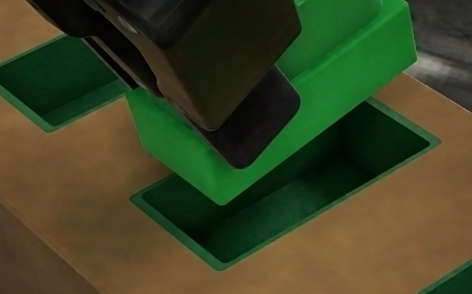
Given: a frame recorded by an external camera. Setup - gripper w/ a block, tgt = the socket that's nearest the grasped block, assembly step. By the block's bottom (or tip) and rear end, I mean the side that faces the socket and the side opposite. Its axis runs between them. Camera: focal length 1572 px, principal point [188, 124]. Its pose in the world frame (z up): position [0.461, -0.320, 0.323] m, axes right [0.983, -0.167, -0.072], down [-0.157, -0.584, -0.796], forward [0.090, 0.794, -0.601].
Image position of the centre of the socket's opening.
[287, 169]
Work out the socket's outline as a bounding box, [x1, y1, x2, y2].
[138, 86, 432, 264]
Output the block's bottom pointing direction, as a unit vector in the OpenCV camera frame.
[0.22, 0.71, 0.66]
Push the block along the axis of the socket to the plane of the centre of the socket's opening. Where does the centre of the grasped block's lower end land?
[282, 136]
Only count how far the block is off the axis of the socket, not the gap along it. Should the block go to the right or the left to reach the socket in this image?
The right
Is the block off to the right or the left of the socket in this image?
The left
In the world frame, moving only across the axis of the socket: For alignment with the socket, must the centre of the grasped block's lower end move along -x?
Yes
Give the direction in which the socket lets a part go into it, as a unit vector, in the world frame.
[0.00, 0.00, -1.00]
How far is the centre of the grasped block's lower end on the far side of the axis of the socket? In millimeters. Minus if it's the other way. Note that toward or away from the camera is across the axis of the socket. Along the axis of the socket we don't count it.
+13
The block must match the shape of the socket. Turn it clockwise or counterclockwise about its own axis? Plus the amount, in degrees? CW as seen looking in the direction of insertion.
0°
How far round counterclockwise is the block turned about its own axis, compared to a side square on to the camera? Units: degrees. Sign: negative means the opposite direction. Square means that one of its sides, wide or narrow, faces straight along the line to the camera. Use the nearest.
+31
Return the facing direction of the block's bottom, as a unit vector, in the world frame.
[0.17, 0.07, -0.98]
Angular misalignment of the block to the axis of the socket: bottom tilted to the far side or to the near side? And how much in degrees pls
6° to the far side
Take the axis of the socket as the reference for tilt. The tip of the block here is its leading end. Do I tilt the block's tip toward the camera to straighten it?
Yes.
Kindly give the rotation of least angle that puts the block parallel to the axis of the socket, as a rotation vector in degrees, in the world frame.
[-4, 10, 0]
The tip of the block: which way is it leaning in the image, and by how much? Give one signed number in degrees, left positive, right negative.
-9°
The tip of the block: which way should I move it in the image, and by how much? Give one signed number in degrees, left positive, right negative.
9°
